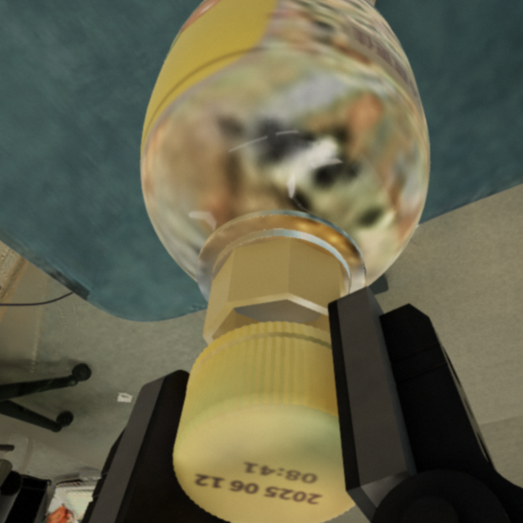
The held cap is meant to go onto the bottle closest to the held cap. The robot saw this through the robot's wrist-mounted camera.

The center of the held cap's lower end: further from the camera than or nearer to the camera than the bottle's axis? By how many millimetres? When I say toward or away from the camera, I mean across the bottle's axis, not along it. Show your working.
Leading end at (279, 392), bottle at (278, 343)
Gap along the axis ≈ 5.8 mm
Pushed straight on, it lands at (280, 364)
Its miss has a component of 20.9 px further from the camera
Scale that way ≈ 3.38 px/mm
Offset = 20.9 / 3.38 = 6.2 mm
Answer: further, 6.2 mm

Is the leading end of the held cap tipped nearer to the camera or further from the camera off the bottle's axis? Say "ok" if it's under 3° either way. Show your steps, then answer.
If it were straight, the held cap would be seen about 58° from end-on
It's seen about 45° from end-on
Its tail end leans 58 - 45 = 13° nearer to the camera, so its leading end points further from the camera
Answer: further

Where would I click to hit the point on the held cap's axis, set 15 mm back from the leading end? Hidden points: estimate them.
(276, 465)

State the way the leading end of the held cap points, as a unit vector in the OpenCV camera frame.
[-0.01, -0.56, 0.83]
